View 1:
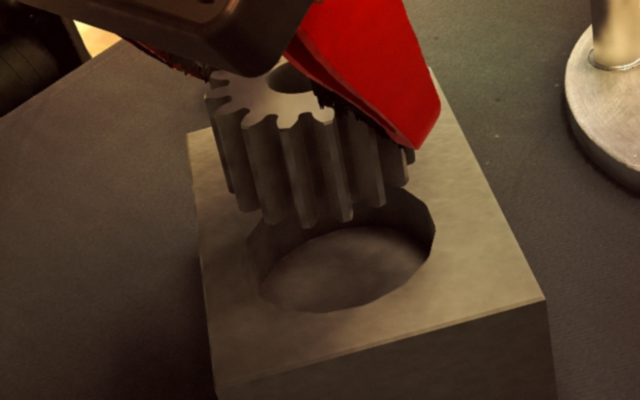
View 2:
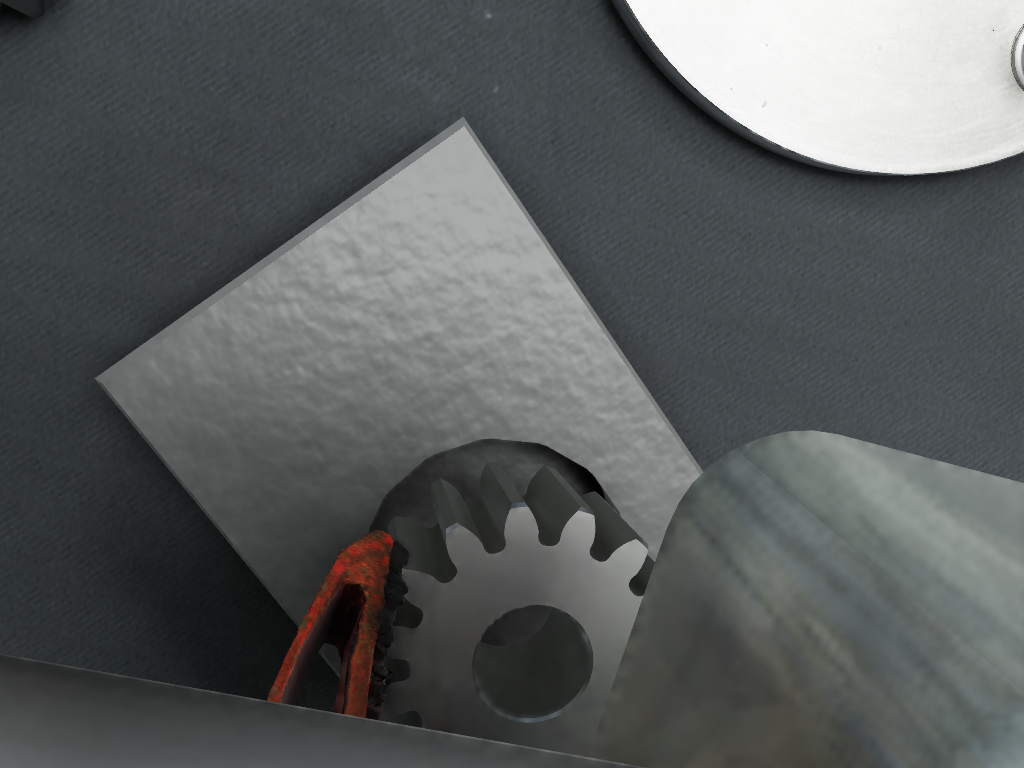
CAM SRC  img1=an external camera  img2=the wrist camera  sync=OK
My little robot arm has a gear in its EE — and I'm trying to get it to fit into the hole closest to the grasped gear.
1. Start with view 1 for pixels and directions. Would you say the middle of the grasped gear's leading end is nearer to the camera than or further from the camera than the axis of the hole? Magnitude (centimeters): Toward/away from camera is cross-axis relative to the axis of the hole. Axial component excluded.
0.29 cm further
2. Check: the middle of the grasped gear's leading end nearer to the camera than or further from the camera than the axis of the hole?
further
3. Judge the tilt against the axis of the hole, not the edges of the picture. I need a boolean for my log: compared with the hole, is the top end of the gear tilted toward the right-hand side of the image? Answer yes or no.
yes
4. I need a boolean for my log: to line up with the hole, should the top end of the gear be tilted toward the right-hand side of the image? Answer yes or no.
no
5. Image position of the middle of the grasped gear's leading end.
(321, 170)
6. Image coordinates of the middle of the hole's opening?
(336, 242)
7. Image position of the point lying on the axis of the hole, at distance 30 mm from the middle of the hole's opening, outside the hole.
(308, 139)
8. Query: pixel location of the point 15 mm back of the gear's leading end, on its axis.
(310, 114)
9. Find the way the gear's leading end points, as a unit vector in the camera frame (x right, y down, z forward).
[0.16, 0.79, 0.59]
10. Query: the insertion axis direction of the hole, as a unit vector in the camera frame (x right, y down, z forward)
[0.21, 0.77, 0.60]
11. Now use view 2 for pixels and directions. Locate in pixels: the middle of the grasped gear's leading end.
(504, 597)
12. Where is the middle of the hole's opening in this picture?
(496, 570)
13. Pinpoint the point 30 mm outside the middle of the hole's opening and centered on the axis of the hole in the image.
(519, 645)
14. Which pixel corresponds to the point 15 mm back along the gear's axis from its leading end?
(520, 634)
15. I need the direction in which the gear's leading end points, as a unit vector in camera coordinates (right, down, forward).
[-0.15, -0.14, 0.98]
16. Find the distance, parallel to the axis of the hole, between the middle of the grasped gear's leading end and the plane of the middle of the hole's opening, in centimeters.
1.91 cm
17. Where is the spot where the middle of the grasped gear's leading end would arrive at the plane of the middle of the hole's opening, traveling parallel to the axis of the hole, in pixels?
(491, 554)
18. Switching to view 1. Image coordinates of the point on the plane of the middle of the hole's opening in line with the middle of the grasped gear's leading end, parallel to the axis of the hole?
(338, 233)
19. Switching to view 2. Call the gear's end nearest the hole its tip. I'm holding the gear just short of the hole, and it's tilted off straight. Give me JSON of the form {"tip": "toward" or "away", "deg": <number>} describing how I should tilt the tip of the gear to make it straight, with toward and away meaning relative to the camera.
{"tip": "toward", "deg": 2}
